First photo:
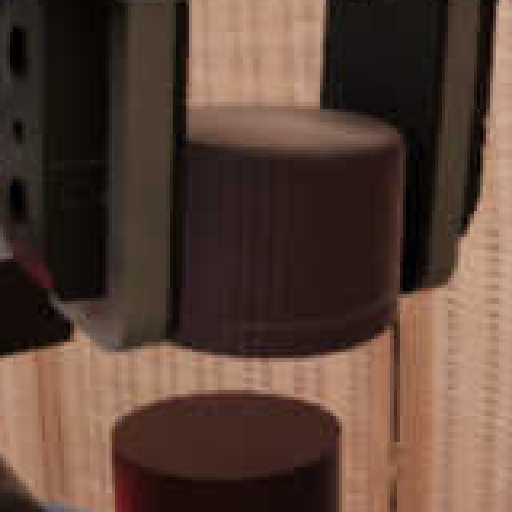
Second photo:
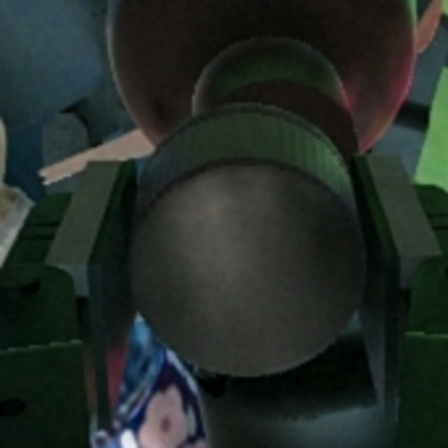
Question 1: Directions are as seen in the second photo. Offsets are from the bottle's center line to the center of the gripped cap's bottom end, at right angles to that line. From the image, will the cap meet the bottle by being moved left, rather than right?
No
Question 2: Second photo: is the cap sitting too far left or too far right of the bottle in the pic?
too far left
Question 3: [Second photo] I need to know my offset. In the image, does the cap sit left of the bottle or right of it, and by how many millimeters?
Left of it, 5 mm
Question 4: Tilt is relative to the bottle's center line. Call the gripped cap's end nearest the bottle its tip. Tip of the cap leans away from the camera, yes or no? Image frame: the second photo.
Yes
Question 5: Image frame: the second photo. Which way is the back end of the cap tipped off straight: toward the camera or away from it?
The back end is tipped toward the camera.
